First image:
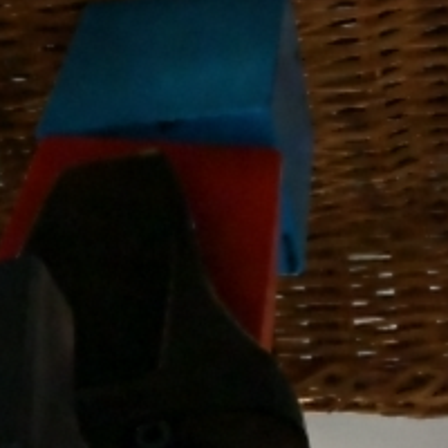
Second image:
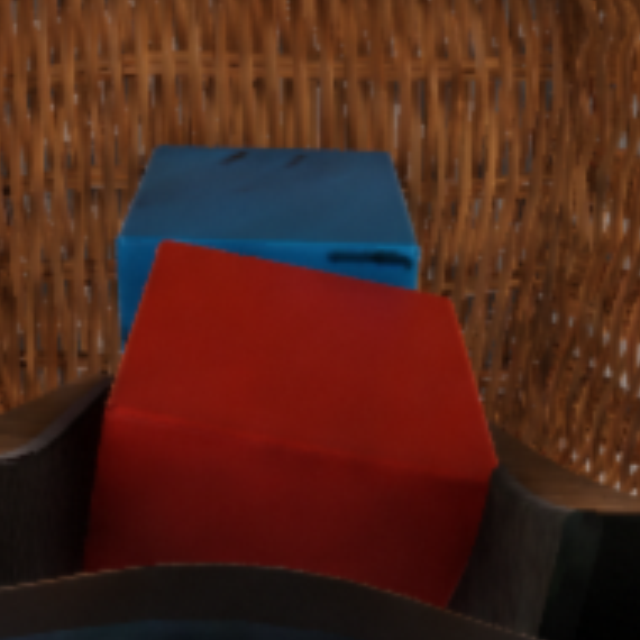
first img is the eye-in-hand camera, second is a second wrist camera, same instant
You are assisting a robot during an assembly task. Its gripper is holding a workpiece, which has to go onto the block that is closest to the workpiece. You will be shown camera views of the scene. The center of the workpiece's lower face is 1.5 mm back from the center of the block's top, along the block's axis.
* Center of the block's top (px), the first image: (176, 209)
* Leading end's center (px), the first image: (167, 222)
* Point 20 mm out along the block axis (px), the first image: (162, 279)
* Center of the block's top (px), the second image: (264, 374)
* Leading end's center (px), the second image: (276, 391)
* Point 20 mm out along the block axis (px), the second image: (260, 442)
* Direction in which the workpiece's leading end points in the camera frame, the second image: [0.11, -0.45, 0.89]
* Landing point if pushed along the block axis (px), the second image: (276, 386)
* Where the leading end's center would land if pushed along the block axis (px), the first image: (168, 217)
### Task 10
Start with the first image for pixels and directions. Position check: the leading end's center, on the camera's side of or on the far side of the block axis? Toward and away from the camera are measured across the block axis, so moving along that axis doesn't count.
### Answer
Far side
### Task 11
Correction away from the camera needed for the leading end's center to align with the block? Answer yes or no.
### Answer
No
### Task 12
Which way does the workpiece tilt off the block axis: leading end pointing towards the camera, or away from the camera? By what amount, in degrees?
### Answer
0°
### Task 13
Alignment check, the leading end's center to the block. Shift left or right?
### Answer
Right
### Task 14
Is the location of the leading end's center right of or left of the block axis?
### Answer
Left
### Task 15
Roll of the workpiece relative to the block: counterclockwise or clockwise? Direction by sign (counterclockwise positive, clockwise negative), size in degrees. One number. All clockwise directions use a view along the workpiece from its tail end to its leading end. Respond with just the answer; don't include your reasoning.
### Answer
-11
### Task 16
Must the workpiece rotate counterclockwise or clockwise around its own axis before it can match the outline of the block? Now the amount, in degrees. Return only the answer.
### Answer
11° counterclockwise
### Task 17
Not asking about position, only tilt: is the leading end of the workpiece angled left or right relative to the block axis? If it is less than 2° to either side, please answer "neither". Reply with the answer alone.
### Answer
neither
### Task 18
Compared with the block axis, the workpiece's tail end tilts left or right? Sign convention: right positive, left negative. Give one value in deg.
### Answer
0
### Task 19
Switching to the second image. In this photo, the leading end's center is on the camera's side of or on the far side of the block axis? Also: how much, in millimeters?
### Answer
2 mm to the far side
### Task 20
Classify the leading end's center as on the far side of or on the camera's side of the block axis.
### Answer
Far side
